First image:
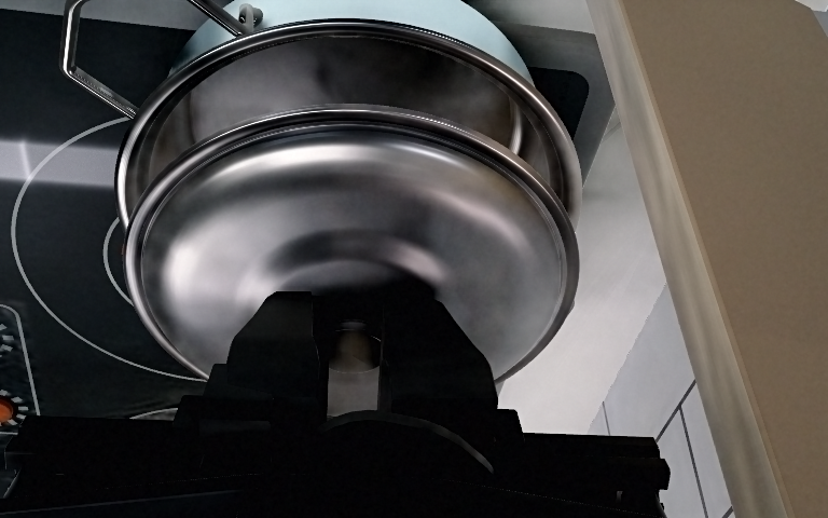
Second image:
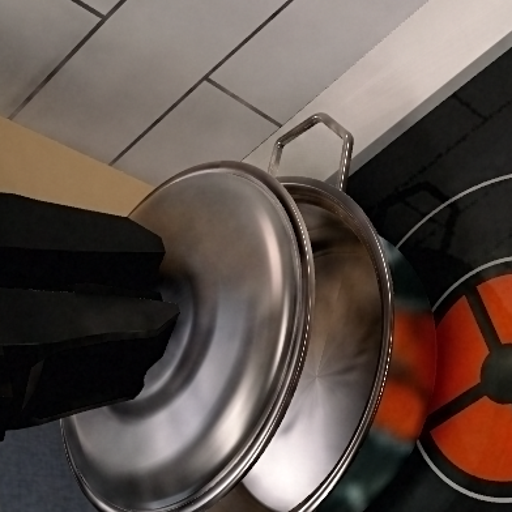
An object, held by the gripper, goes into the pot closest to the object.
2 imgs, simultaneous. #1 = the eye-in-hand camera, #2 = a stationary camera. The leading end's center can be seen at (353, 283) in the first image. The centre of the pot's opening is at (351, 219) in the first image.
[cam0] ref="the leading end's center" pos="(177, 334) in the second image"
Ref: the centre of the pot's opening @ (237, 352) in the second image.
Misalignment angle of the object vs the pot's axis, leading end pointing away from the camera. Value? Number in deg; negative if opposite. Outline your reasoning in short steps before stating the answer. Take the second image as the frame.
If it were straight, the object would be seen about 53° from end-on
It's seen about 53° from end-on
Its back end leans 53 - 53 = 0°
Final answer: 0

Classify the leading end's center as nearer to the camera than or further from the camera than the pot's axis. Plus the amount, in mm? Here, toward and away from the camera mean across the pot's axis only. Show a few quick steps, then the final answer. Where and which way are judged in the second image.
The second image: leading end at (177, 334), pot at (237, 352)
The first image: leading end at (353, 283), pot at (351, 219)
Let g be the gap along the axis, d the offset away from the second image's camera, and s the offset downward in the second image
s ≈ 0.2 mm
In the second image it looks 15.2 mm out along the axis: 0.76 g + 0.65 d = 15.2
In the first image it looks 12.9 mm out along the axis: 0.7 g - 0.46 d - 0.54 s = 12.9
Solving: g = 19.2 mm, d = 0.9 mm
Final answer: 0.9 mm further

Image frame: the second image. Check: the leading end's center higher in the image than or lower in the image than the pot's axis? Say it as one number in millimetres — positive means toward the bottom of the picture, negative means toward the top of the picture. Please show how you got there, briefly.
Leading end at (177, 334), pot at (237, 352)
Gap along the axis ≈ 19.2 mm
Pushed straight in, it lands at (234, 352)
Its miss has a component of 0.9 px toward the bottom of the picture
Scale that way ≈ 3.91 px/mm
Offset = 0.9 / 3.91 = 0.2 mm
Final answer: 0.2

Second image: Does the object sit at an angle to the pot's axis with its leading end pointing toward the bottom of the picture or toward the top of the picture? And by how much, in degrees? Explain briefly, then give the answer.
Leading end at (177, 334)
10 mm back along its center line: (143, 324)
If it were straight, that would be at (144, 323)
The difference has a component of 1.1 px toward the bottom of the picture
At about 4.33 px/mm, that's 1.1 / 4.33 = 0.3 mm
Its back end leans asin(0.3 / 10) = 2° that way, so its leading end points toward the top of the picture
Final answer: 2 deg up
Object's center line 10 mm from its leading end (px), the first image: (352, 321)
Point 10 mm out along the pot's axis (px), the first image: (351, 253)
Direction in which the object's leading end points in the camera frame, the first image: [-0.02, -0.72, 0.70]
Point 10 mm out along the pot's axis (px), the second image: (208, 343)
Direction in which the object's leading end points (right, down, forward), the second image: [0.59, 0.31, 0.75]
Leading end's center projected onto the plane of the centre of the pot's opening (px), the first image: (354, 216)

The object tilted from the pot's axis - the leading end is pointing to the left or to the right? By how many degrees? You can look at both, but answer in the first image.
1 deg right

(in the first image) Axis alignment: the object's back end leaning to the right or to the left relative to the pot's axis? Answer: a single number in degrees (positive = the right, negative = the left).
-1
